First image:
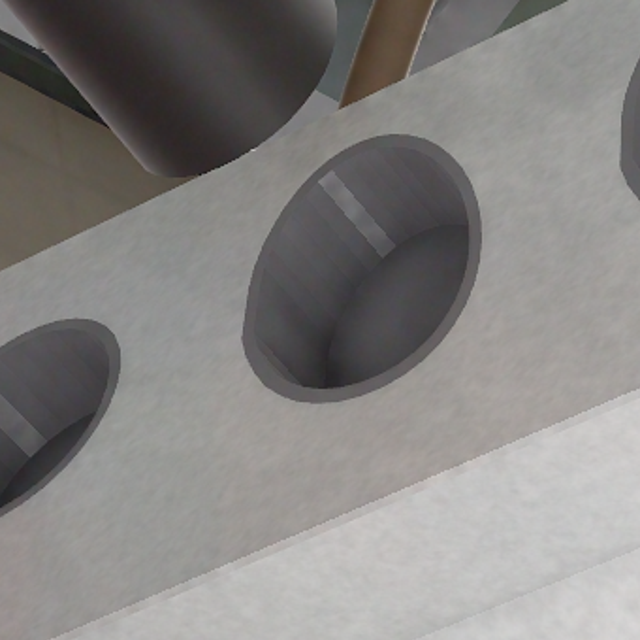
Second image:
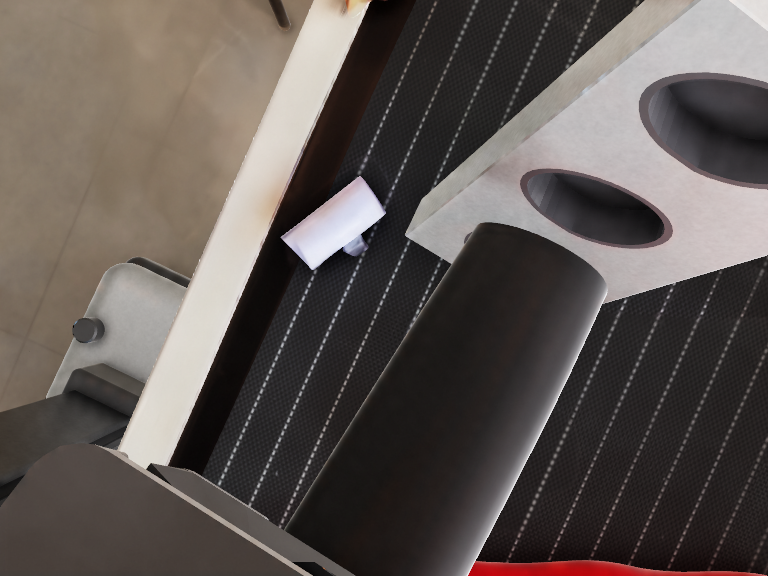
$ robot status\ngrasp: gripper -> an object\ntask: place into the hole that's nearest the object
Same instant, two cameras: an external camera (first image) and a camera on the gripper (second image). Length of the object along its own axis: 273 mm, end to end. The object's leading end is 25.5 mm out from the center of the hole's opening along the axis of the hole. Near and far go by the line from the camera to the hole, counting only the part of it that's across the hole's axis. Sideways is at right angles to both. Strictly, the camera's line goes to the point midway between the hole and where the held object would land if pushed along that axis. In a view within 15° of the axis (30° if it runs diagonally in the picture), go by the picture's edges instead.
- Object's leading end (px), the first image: [241, 74]
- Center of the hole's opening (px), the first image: [362, 262]
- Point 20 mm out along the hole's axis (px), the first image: [269, 154]
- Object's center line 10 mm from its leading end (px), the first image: [191, 13]
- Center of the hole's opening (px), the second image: [592, 209]
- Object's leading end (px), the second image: [540, 259]
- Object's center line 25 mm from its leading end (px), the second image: [504, 325]
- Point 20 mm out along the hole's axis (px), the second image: [574, 260]
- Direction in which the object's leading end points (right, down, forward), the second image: [0.52, -0.79, 0.33]
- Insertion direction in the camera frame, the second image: [0.41, -0.84, 0.36]
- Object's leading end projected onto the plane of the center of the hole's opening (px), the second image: [565, 195]
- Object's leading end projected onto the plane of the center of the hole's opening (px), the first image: [358, 213]
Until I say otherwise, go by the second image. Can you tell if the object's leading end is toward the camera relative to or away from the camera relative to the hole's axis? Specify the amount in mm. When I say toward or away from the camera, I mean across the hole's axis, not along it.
3 mm toward
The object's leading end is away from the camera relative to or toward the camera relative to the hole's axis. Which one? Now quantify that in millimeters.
3 mm toward
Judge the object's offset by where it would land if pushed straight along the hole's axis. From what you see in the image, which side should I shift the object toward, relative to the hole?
The right
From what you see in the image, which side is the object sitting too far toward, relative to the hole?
The left
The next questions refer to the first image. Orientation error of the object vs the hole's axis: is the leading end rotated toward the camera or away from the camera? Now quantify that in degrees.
7° toward
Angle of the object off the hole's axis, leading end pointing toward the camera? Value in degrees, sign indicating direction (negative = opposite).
7
